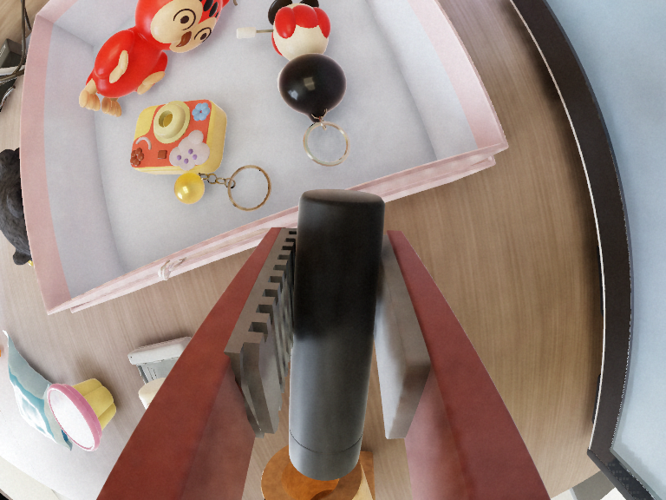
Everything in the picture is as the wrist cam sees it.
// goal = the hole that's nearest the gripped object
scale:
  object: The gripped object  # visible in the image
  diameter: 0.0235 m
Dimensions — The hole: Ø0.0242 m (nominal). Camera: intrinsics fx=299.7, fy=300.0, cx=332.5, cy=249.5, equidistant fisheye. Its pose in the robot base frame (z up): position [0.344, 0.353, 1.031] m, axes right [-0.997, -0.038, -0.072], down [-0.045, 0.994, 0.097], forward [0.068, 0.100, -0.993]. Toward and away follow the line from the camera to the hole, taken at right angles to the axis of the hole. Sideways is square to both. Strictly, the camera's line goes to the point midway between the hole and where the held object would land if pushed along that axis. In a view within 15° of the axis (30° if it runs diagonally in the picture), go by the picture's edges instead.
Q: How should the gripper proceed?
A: Swing the gripped object's rear end 13 degrees left and 7 degrees away from the camera, pivoting on its leading end. Move the gripped object 8.7 mm left and 7.5 mm away from the camera. Then push it straight in.

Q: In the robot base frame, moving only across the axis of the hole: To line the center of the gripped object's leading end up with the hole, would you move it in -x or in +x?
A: +x

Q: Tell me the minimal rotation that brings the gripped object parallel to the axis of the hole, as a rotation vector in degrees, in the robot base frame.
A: [0, 4, 15]

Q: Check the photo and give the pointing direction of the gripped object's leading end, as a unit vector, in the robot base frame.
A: [0.04, 0.97, -0.23]

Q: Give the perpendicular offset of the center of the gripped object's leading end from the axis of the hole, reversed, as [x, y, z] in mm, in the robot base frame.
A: [11.0, 1.9, -2.9]
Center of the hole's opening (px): [310, 476]
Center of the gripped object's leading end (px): [324, 452]
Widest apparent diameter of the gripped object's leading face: 70 px
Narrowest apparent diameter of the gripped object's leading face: 55 px
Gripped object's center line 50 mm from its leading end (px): [332, 340]
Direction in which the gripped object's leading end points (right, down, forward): [-0.06, 0.94, 0.33]
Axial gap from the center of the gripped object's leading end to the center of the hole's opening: 22.5 mm
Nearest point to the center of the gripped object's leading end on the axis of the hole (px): [293, 447]
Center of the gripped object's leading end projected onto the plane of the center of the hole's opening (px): [337, 480]
